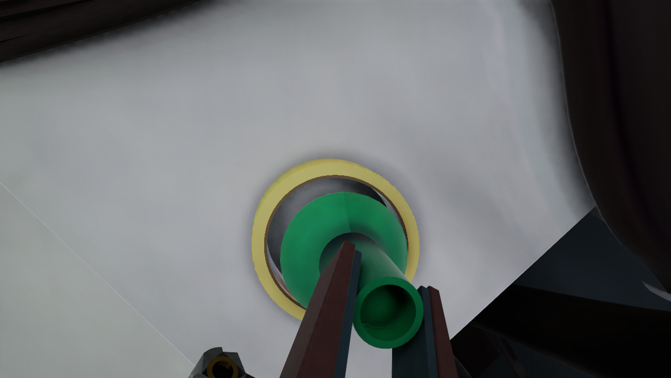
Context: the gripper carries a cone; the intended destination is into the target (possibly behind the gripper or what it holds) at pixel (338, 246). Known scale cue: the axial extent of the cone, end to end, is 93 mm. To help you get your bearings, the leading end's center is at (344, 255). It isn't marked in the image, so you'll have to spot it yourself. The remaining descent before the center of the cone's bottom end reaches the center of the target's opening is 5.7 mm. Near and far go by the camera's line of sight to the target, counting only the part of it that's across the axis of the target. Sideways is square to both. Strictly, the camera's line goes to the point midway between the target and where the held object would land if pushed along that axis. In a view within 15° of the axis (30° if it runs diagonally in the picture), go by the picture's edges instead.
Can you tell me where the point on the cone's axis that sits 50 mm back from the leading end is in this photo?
(361, 280)
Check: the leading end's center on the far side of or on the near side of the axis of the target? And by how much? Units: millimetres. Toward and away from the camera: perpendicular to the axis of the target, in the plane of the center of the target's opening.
Far side, 4.5 mm
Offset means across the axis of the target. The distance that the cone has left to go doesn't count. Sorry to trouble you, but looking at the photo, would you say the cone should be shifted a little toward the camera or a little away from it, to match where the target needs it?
toward
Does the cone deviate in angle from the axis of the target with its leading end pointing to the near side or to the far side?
Far side
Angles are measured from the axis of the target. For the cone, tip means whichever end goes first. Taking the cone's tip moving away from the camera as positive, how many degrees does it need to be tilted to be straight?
-2°
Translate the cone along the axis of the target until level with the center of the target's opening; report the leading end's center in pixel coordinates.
(343, 252)
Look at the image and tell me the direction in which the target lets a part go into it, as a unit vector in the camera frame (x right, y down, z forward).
[-0.11, -0.09, 0.99]
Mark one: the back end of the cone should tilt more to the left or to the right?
left
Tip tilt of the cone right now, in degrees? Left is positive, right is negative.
+2°
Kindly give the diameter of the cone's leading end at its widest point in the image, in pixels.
128 px
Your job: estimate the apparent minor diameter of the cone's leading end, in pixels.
123 px
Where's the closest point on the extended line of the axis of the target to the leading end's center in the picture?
(339, 248)
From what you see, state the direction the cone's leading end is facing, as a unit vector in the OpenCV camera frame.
[-0.12, -0.04, 0.99]
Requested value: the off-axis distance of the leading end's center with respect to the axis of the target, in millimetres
4.6 mm
